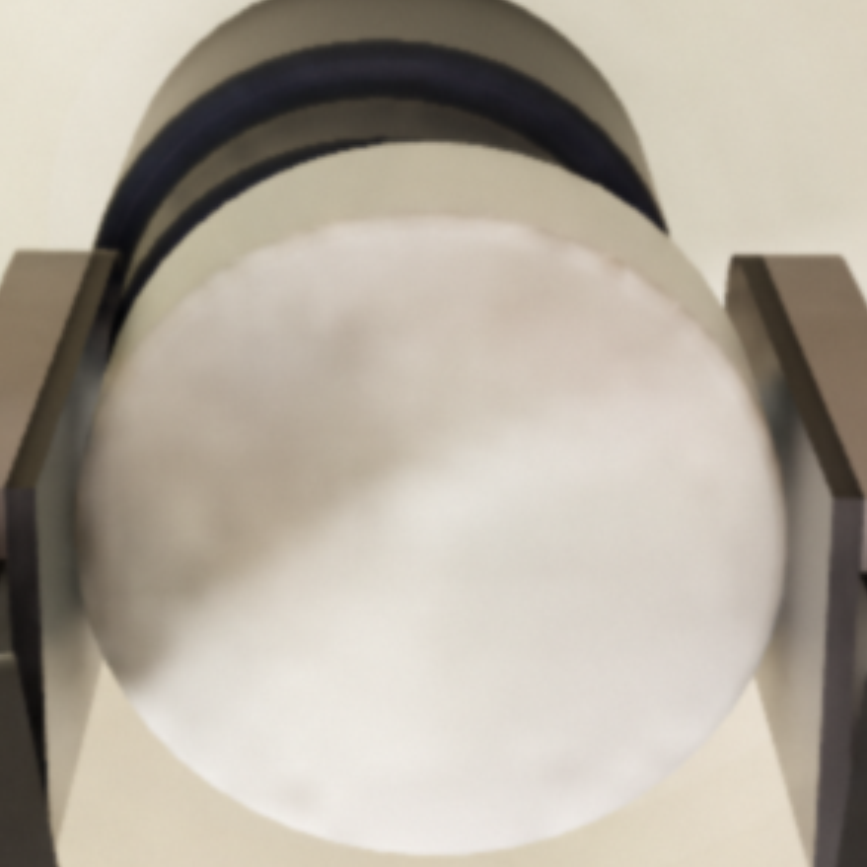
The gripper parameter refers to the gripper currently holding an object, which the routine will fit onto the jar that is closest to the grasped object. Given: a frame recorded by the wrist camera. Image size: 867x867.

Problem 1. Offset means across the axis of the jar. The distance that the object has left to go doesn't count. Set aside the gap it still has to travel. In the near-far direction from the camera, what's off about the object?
It's too far from the camera.
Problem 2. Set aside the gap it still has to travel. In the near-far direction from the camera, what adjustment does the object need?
Move it nearer the camera.
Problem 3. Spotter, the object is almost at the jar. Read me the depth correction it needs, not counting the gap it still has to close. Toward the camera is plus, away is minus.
+1 mm
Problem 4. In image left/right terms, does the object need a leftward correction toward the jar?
Yes
